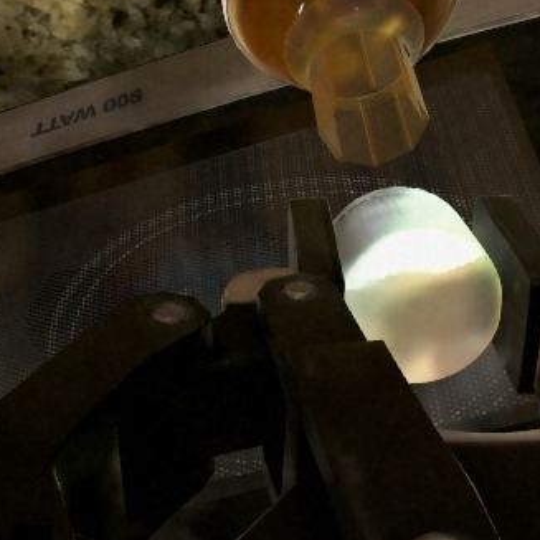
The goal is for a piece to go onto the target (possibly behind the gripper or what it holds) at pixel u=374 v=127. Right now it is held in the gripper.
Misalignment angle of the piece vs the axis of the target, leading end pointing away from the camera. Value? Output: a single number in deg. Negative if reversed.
+27
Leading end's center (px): (395, 259)
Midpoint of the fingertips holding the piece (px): (395, 240)
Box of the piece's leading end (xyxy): [320, 186, 470, 327]
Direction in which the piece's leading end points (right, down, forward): [-0.06, -0.34, 0.94]
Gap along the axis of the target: 38.0 mm
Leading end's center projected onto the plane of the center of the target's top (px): (365, 129)
